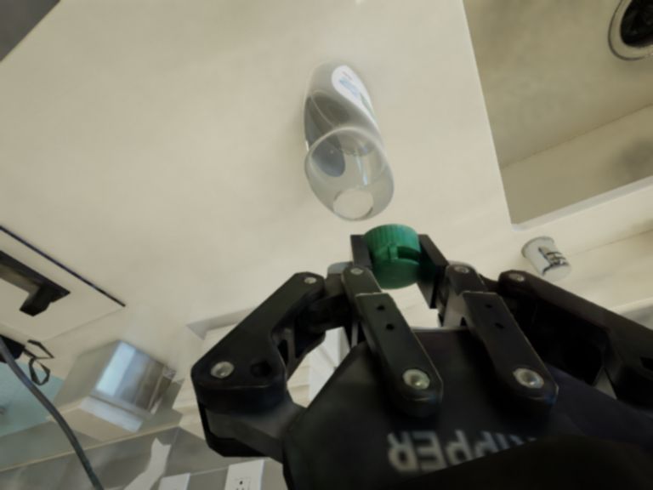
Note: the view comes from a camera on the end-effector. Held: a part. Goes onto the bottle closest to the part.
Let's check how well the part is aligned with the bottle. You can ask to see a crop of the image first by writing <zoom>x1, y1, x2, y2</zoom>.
<zoom>310, 140, 470, 300</zoom>
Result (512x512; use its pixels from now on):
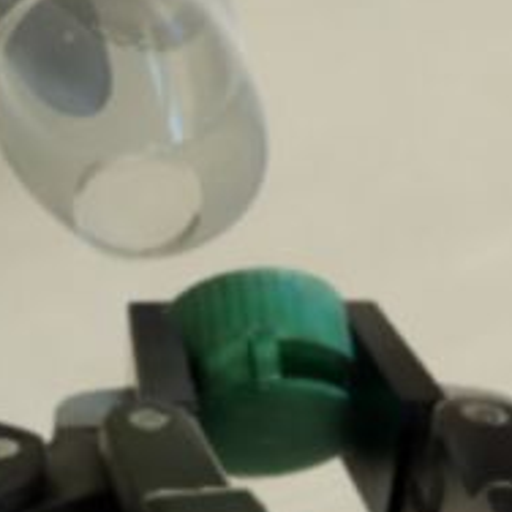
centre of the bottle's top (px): (136, 199)
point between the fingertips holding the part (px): (242, 356)
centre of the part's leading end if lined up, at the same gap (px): (151, 327)
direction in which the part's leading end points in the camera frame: [-0.01, -0.83, 0.56]
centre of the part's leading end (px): (250, 323)
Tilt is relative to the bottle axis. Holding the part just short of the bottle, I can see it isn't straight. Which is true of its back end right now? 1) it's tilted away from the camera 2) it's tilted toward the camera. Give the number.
1
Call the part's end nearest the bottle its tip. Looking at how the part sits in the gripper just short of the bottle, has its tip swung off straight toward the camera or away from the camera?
Its tip has swung 13.7° toward the camera.
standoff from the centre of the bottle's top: 3.6 cm
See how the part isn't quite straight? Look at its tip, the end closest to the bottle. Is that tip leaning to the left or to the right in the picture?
Right
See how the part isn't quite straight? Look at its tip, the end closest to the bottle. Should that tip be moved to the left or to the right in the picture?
Left
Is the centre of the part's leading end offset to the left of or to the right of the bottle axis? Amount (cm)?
1.6 cm right
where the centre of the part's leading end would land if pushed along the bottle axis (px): (221, 196)
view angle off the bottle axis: 34.5°
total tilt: 14.0°
